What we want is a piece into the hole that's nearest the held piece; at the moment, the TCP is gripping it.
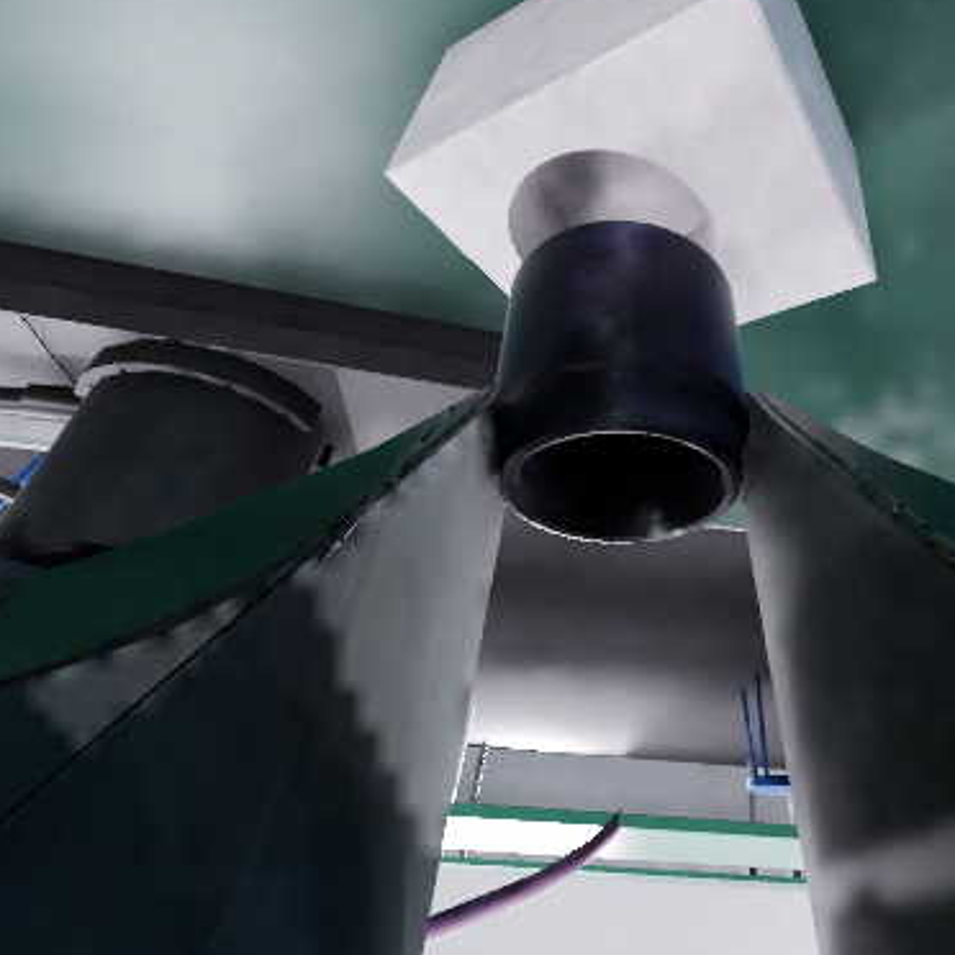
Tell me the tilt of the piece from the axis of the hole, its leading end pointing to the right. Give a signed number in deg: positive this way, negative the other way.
-6

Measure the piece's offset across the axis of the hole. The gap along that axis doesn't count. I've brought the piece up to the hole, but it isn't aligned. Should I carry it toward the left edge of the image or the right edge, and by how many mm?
The left edge, 3.5 mm

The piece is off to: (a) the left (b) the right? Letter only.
b

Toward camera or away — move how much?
3.9 mm away from the camera.

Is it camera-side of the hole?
Yes.

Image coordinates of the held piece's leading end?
(624,306)

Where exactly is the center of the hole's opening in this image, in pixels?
(613,243)

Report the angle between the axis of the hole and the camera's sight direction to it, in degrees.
42 degrees

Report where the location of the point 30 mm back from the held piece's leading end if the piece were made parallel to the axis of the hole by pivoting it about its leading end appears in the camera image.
(603,456)

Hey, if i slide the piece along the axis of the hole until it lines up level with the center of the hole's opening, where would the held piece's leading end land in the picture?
(634,230)
